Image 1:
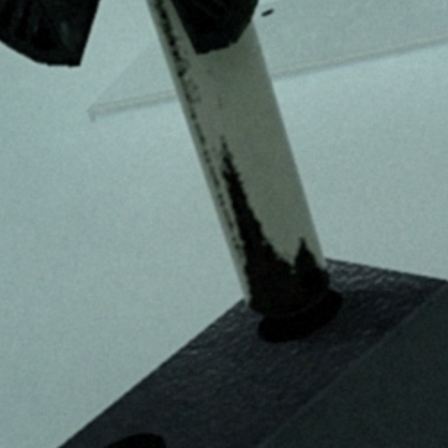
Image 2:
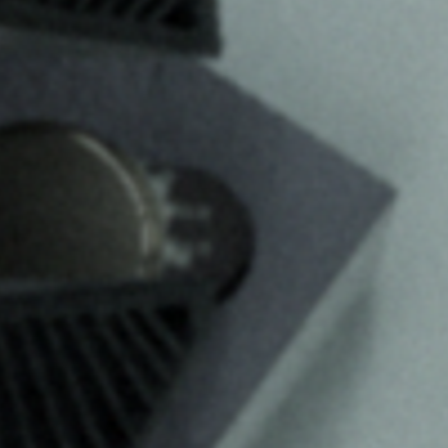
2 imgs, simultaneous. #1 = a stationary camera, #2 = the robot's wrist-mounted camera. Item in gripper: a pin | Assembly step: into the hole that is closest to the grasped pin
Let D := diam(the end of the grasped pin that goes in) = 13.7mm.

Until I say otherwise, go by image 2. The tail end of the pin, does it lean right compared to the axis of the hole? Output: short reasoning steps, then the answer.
Lower end at (178, 236)
50 mm back along its center line: (70, 241)
If it were straight, that would be at (158, 127)
The difference has a component of 77.9 px left
At about 13.25 px/mm, that's 77.9 / 13.25 = 5.9 mm
Its tail end leans asin(5.9 / 50) = 7° that way, so its lower end points right
Final answer: no
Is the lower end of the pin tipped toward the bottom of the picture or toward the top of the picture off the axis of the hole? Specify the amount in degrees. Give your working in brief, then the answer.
Lower end at (178, 236)
50 mm back along its center line: (70, 241)
If it were straight, that would be at (158, 127)
The difference has a component of 115.9 px toward the bottom of the picture
At about 12.42 px/mm, that's 115.9 / 12.42 = 9.3 mm
Its tail end leans asin(9.3 / 50) = 11° that way, so its lower end points toward the top of the picture
Final answer: 11° up
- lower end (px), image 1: (288, 291)
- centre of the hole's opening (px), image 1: (300, 315)
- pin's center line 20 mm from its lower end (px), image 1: (256, 188)
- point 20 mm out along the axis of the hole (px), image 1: (249, 208)
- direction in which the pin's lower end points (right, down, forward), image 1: [0.26, 0.83, 0.49]
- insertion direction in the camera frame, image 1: [0.40, 0.86, 0.32]
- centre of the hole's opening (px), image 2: (180, 244)
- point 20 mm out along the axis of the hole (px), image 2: (173, 207)
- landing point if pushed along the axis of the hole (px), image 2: (179, 244)
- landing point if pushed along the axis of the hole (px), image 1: (299, 315)
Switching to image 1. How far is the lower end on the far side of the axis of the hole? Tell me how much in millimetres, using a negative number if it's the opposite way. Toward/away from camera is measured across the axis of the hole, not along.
0.0
